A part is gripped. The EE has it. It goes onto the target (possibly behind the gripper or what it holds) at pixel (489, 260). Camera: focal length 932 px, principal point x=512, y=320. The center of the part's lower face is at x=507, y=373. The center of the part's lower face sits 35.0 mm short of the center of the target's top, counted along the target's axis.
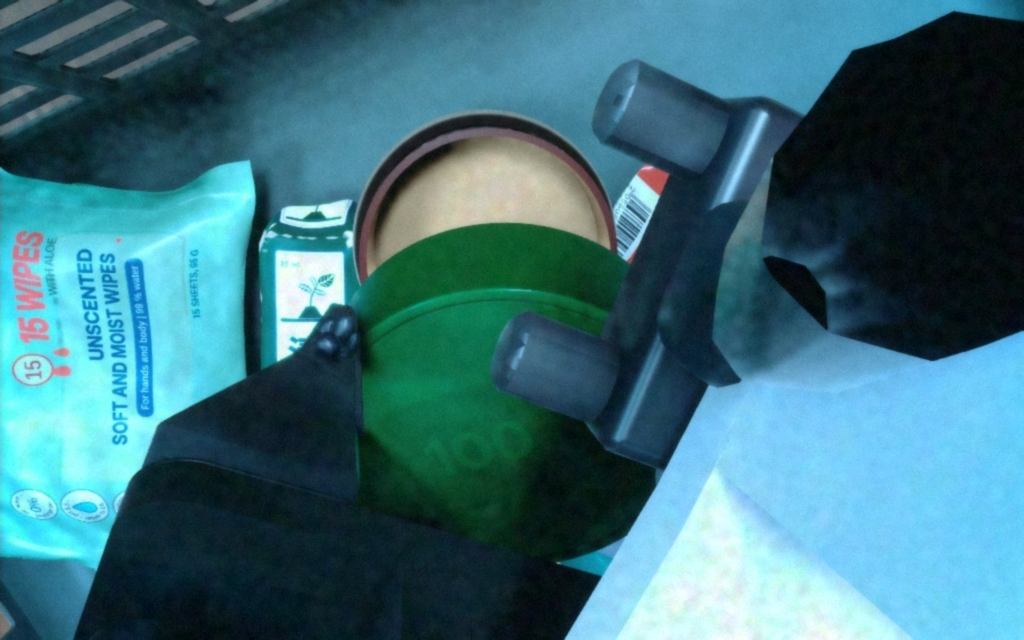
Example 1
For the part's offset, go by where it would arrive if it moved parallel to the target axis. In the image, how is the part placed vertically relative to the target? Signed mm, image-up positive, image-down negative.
-17 mm
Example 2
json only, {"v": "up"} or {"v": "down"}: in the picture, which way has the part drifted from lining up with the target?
{"v": "down"}
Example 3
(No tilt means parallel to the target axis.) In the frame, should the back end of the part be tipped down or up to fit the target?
up
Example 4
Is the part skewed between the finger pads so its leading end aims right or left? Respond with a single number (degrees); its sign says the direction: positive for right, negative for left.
1
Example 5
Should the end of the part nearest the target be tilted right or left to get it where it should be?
left
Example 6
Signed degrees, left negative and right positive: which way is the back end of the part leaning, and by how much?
-4°
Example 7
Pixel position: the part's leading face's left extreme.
x=335, y=367
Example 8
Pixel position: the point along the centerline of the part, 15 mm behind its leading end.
x=506, y=424
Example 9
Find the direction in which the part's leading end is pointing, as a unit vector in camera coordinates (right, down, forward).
[0.02, -0.58, 0.82]
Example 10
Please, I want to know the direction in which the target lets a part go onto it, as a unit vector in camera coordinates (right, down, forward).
[-0.06, -0.22, 0.97]
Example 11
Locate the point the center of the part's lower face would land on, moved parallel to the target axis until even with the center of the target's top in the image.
x=498, y=331
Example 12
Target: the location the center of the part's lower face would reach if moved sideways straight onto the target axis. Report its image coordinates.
x=496, y=288
